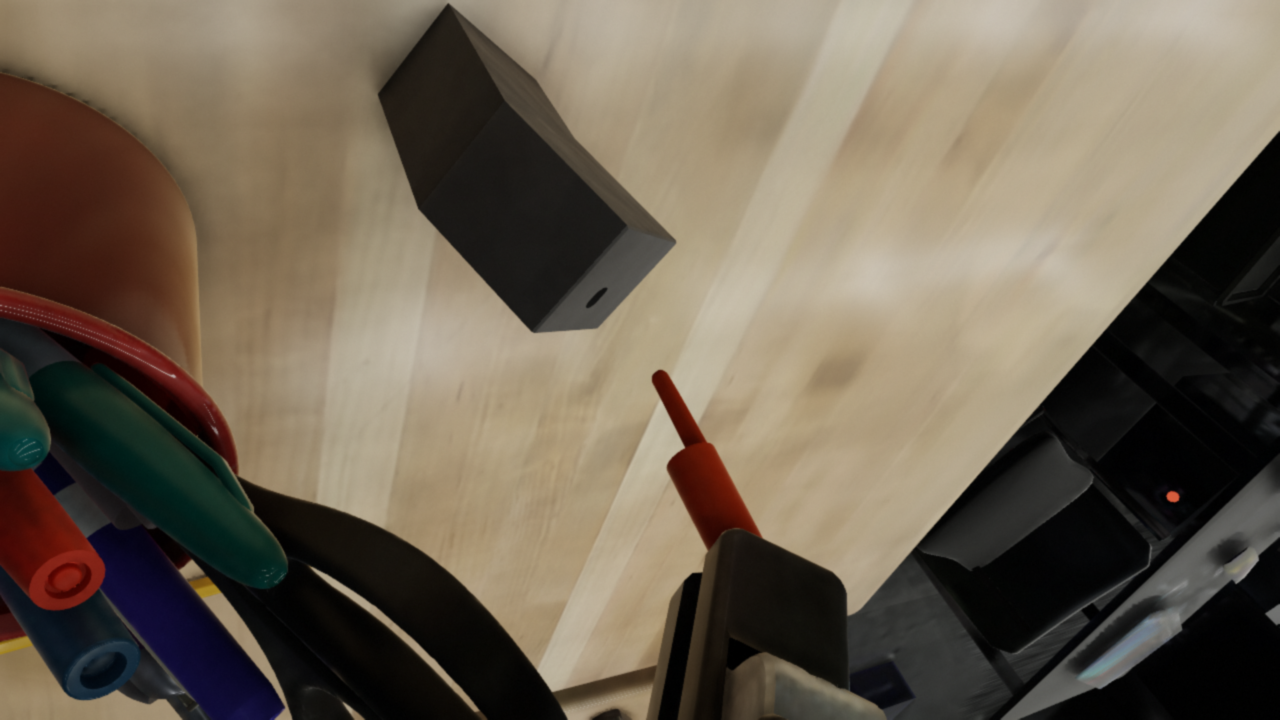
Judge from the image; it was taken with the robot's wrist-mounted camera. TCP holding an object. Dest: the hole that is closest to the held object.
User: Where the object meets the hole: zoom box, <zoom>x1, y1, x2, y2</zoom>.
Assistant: <zoom>510, 270, 810, 570</zoom>
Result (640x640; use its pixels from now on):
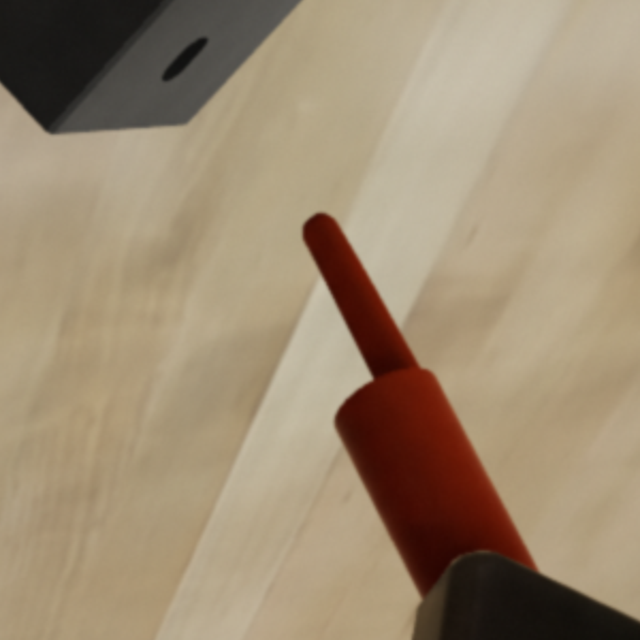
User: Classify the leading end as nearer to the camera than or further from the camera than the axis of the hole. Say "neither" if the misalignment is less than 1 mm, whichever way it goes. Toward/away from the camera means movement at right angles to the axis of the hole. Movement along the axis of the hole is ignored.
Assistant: nearer
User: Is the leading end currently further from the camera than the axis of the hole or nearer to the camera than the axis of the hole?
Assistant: nearer
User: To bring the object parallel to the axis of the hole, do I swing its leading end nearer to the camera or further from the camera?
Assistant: nearer
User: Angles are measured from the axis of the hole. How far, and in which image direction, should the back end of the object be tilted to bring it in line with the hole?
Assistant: 13° to the right
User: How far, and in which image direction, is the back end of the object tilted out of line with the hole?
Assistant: 13° to the left
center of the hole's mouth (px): [184, 59]
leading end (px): [314, 219]
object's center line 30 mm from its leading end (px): [453, 482]
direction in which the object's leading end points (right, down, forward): [-0.38, -0.72, 0.58]
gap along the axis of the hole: 22 mm
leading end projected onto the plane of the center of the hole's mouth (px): [158, 55]
